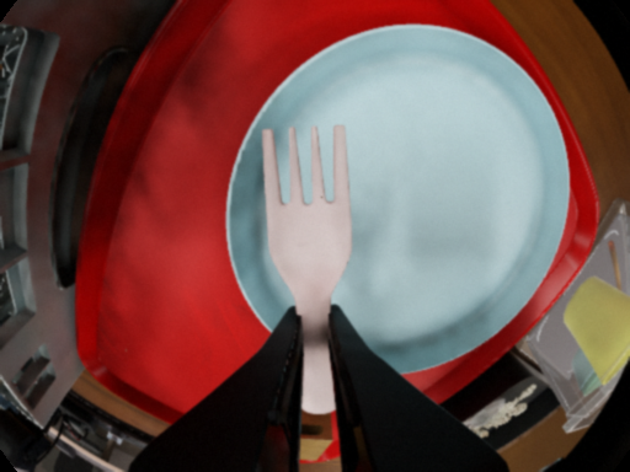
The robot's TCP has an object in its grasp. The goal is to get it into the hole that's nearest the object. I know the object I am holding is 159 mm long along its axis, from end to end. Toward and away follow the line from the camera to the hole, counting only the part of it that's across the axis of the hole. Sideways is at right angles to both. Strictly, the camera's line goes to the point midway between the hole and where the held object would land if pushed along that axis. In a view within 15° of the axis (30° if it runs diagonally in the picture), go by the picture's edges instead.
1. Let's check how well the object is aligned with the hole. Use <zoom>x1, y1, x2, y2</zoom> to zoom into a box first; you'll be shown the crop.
<zoom>240, 340, 370, 470</zoom>
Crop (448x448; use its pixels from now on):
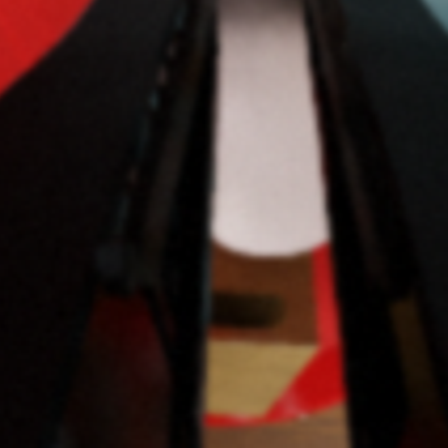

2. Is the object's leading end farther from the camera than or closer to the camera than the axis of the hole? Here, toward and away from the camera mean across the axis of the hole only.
farther

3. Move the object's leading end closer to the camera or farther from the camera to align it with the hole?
closer

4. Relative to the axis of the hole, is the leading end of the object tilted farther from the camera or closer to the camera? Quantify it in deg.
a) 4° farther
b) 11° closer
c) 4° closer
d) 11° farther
d
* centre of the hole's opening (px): (224, 309)
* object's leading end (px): (275, 248)
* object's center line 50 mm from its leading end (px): (267, 118)
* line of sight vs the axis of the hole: 26°
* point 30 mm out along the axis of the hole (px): (256, 246)
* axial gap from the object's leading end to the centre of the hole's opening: 23 mm
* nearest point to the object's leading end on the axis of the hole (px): (248, 262)
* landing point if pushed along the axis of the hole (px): (249, 296)
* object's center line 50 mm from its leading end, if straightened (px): (353, 95)
